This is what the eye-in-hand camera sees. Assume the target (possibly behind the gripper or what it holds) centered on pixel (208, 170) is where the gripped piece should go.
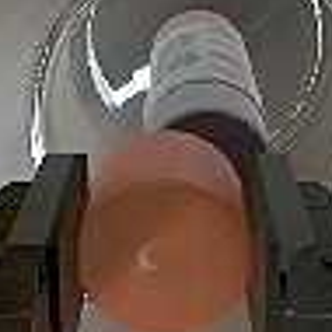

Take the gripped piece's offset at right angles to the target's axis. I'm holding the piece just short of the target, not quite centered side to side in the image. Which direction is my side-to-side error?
Leftward.
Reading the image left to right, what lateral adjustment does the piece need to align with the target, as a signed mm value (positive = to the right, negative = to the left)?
+8 mm
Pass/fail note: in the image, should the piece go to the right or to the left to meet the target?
To the right
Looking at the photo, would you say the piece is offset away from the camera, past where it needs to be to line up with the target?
Yes
